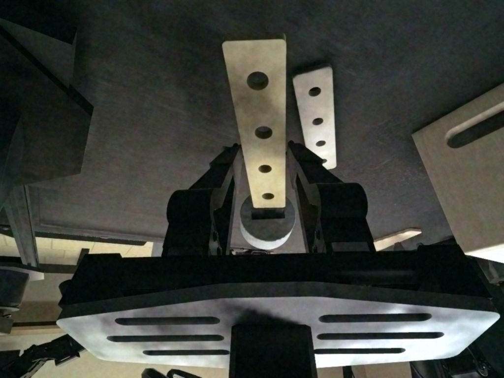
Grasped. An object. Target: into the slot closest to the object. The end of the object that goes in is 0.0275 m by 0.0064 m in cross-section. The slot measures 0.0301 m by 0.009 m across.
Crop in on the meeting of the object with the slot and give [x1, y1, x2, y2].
[190, 120, 310, 240]
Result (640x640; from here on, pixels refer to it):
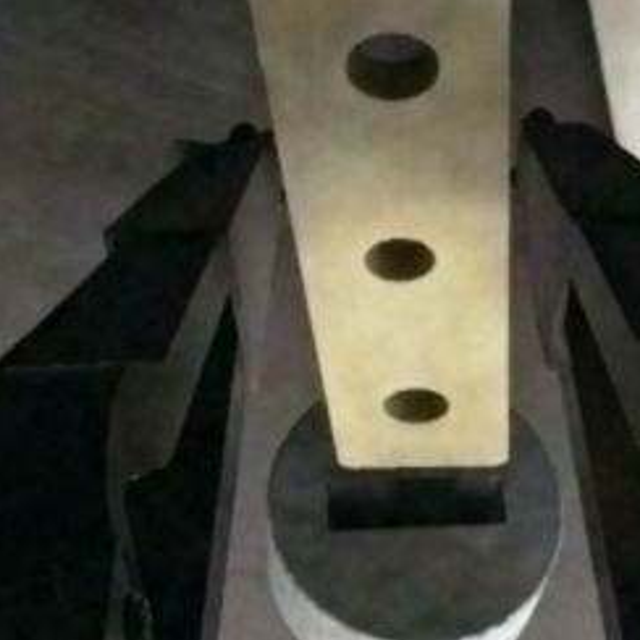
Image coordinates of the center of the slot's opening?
[416, 502]
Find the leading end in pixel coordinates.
[424, 451]
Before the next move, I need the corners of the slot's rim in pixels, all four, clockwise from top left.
[325, 481], [501, 474], [507, 523], [329, 531]
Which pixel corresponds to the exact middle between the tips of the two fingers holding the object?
[395, 159]
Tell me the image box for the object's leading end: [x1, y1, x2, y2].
[342, 431, 506, 470]
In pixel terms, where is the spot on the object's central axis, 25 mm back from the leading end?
[417, 367]
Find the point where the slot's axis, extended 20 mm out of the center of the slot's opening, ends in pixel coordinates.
[427, 453]
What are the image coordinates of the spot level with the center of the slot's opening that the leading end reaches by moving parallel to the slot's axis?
[417, 481]
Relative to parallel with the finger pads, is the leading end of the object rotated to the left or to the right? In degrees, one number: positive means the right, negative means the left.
2
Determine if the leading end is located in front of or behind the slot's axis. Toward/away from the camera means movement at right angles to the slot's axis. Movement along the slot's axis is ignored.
Behind
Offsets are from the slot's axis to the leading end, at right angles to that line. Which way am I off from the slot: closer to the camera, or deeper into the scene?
Deeper into the scene.
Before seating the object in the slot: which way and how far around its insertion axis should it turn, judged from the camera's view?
counterclockwise 4°
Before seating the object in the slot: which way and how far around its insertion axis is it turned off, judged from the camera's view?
clockwise 4°
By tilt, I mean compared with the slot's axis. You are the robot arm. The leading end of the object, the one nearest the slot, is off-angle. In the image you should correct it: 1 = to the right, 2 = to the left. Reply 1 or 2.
2
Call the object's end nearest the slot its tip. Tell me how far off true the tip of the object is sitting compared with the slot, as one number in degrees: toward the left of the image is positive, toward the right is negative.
-8°
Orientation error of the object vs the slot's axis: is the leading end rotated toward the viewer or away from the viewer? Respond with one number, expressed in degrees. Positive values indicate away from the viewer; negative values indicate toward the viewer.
-4
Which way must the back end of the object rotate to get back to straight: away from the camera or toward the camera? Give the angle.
Toward the camera, 4°
